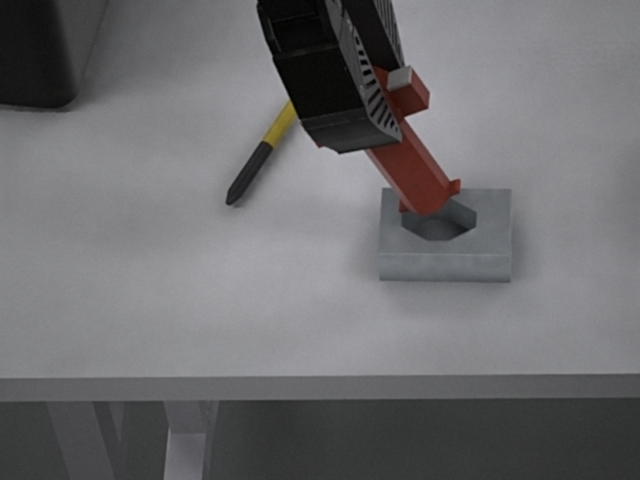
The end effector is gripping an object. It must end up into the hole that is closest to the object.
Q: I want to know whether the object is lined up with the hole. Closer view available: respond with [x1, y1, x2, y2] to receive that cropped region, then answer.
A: [370, 130, 520, 280]
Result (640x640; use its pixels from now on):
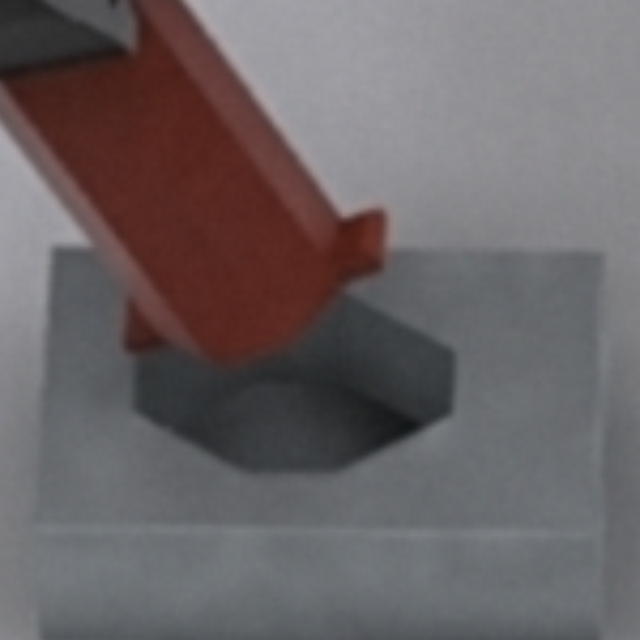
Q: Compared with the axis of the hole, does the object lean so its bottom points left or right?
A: right
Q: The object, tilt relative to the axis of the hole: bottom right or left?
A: right
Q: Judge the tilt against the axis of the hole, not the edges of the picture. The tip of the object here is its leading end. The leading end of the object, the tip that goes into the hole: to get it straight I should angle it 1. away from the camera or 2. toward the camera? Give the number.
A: 1
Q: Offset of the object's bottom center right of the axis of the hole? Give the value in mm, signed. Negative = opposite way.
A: -2
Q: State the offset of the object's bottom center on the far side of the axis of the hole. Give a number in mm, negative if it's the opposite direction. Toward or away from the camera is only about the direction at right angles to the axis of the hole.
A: 3
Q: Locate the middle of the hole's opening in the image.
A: (293, 381)
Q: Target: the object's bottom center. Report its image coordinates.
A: (265, 294)
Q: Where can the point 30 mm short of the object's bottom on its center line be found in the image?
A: (118, 97)
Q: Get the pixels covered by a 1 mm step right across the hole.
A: 10.0
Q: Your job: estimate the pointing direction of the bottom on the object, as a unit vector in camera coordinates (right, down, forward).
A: [0.51, 0.63, 0.59]
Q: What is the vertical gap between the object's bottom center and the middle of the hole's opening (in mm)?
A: 11 mm
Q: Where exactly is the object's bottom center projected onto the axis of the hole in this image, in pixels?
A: (289, 313)
